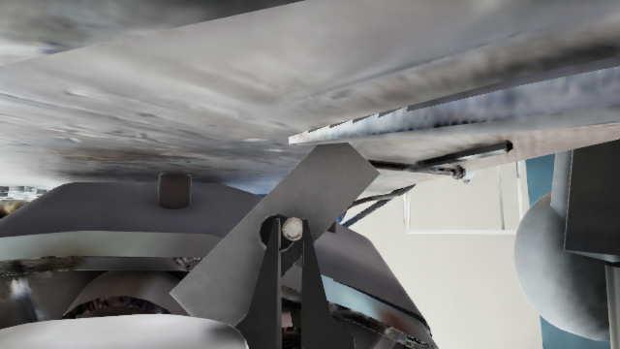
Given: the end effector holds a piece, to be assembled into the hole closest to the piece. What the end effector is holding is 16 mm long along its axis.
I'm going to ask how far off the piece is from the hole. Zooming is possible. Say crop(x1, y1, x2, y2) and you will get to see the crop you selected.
crop(230, 180, 370, 320)
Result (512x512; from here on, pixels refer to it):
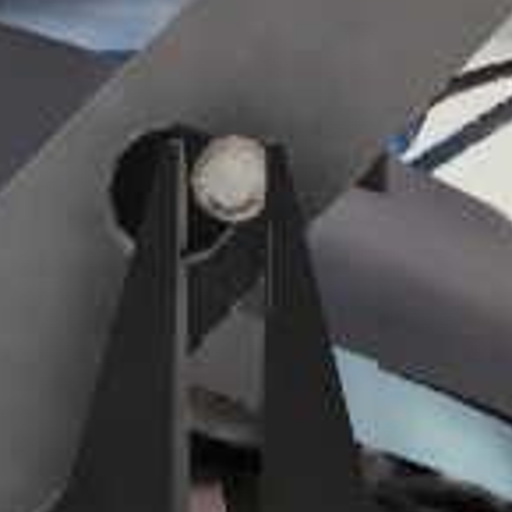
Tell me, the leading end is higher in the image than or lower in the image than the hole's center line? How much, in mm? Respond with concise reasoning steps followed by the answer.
Leading end at [234, 178], hole at [169, 195]
Gap along the axis ≈ 2.4 mm
Pushed straight in, it lands at [234, 177]
Its miss has a component of 18.3 px toward the top of the picture
Scale that way ≈ 11.1 px/mm
Offset = 18.3 / 11.1 = 1.6 mm
So: 1.6 mm higher
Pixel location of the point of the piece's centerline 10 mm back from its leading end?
[232, 181]
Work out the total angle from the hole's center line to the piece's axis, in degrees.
1
